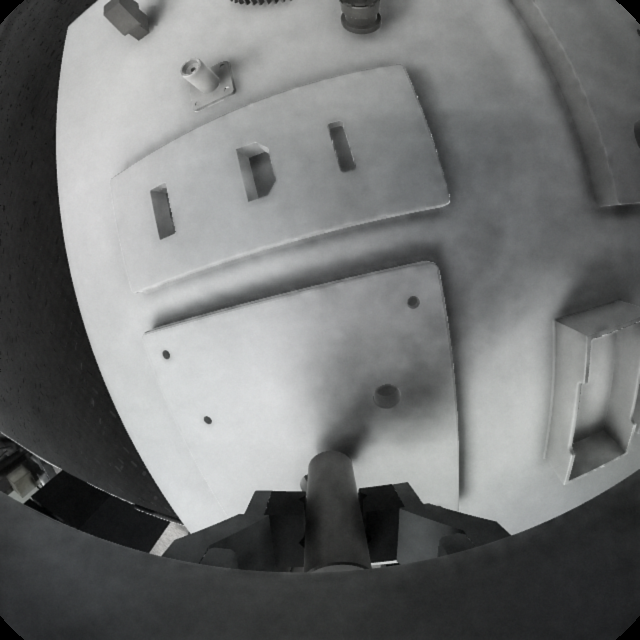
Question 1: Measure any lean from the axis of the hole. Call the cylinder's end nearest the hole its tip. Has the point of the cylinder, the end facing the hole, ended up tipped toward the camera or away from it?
Away from it
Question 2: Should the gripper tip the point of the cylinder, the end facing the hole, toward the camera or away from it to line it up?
Toward the camera
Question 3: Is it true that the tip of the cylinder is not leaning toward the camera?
Yes
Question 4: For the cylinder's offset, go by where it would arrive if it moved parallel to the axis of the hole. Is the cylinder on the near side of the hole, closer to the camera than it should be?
Yes
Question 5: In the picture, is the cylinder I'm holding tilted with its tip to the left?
Yes
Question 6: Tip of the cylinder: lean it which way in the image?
Right
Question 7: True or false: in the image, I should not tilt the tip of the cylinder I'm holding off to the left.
True
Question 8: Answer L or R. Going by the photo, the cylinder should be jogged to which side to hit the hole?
L
